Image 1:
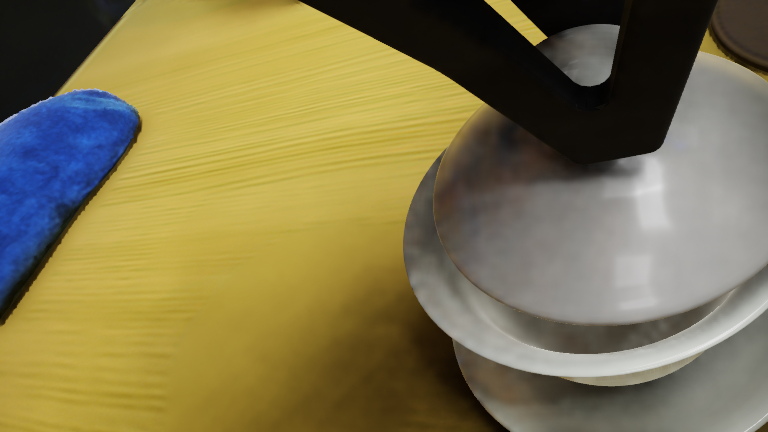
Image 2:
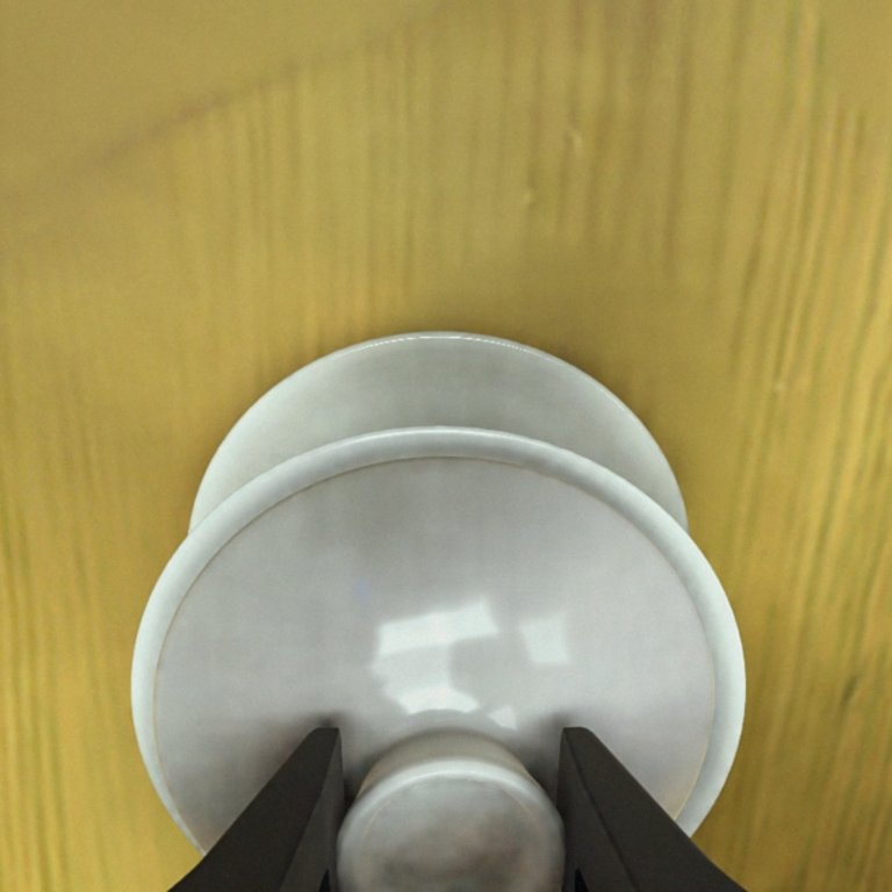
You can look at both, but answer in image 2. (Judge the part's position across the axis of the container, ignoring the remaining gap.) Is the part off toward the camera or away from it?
toward

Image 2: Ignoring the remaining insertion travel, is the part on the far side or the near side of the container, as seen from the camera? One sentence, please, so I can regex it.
It is on the near side.

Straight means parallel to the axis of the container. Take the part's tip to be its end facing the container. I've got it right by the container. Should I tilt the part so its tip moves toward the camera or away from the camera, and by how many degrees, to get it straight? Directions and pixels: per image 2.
Tip toward the camera, 2°

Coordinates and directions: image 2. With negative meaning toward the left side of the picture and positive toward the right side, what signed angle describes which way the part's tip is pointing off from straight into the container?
-3°
